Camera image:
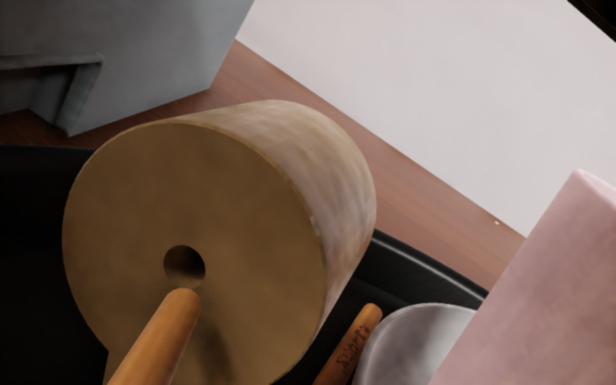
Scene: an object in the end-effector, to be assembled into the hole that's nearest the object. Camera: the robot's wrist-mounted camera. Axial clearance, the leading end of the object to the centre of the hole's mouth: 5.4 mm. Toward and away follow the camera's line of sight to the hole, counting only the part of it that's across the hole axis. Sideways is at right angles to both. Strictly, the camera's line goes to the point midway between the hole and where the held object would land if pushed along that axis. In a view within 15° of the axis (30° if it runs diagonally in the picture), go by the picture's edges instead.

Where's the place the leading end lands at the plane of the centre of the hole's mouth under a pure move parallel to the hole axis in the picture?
x=200, y=288
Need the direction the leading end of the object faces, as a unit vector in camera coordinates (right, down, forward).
[0.01, -0.22, 0.97]
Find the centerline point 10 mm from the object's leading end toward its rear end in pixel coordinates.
x=167, y=333
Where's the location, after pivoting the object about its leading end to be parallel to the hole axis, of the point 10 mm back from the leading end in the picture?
x=148, y=332
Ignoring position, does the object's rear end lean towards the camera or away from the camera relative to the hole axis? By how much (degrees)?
12° towards
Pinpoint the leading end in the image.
x=184, y=302
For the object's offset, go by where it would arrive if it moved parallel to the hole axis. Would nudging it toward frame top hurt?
No
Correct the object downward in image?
No
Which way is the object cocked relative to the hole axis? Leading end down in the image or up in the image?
up
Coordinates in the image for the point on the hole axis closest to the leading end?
x=166, y=279
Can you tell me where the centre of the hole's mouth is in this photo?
x=184, y=267
